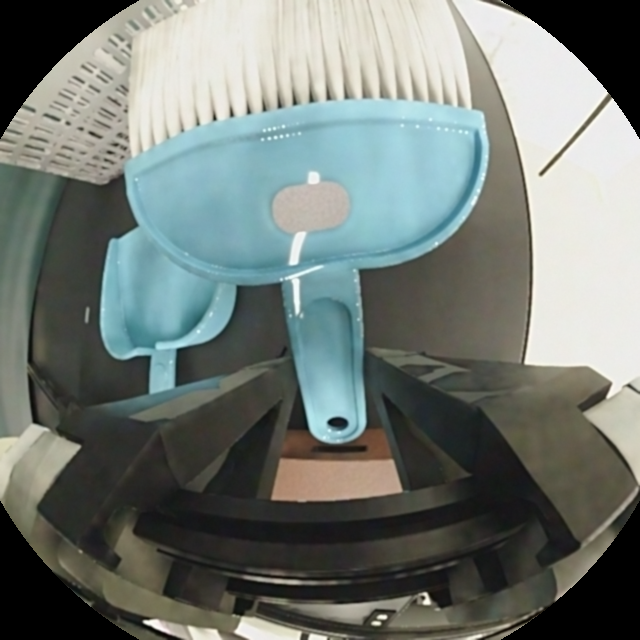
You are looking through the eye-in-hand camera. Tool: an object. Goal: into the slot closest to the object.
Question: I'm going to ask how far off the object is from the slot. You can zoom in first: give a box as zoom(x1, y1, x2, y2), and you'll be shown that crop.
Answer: zoom(200, 240, 480, 520)
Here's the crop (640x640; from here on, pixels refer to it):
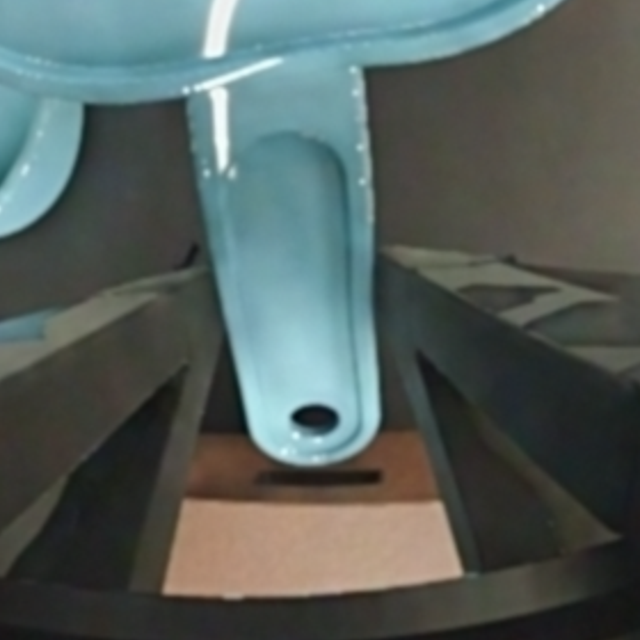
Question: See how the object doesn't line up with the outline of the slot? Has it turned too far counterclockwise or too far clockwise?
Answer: counterclockwise
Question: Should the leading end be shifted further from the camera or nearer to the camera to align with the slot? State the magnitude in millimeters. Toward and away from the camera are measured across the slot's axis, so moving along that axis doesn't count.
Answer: 1.7 mm further
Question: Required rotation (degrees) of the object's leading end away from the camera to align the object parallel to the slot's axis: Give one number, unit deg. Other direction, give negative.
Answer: -29
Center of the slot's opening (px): (318, 478)
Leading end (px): (316, 454)
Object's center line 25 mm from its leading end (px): (309, 378)
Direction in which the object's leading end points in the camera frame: [0.10, 0.90, 0.43]
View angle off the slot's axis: 64 degrees
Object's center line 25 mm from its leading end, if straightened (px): (309, 348)
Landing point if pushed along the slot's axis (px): (318, 481)
